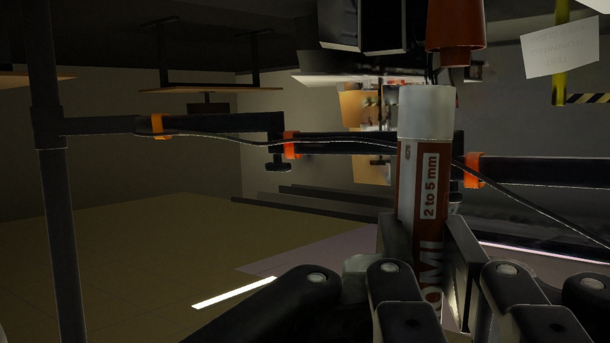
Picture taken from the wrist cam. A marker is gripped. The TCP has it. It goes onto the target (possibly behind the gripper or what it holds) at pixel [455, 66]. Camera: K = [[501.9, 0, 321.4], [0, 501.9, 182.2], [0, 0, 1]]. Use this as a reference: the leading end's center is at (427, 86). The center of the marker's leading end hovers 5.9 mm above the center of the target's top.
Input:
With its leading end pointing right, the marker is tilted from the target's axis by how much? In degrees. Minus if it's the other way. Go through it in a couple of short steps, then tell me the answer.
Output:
Leading end at (427, 86)
50 mm back along its center line: (419, 240)
If it were straight, that would be at (428, 239)
The difference has a component of 8.8 px left
At about 3.07 px/mm, that's 8.8 / 3.07 = 2.9 mm
Its rear end leans asin(2.9 / 50) = 3° that way, so its leading end points right
Final answer: 3

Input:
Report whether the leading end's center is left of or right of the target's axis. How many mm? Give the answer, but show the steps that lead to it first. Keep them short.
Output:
Leading end at (427, 86), target at (455, 66)
Gap along the axis ≈ 5.9 mm
Pushed straight on, it lands at (427, 67)
Its miss has a component of 27.7 px left
Scale that way ≈ 3.26 px/mm
Offset = 27.7 / 3.26 = 8.5 mm
Final answer: left, 8.5 mm

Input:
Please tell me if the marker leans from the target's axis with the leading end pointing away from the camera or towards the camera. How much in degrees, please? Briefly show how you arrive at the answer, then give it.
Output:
If it were straight, the marker would be seen about 88° from end-on
It's seen about 86° from end-on
Its rear end leans 88 - 86 = 2° towards the camera, so its leading end points away from the camera
Final answer: away, 2°

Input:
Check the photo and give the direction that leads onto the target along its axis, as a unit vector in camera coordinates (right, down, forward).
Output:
[-0.04, -0.99, -0.14]

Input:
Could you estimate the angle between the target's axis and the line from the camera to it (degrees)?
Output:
86°

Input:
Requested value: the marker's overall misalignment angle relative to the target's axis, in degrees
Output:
4°
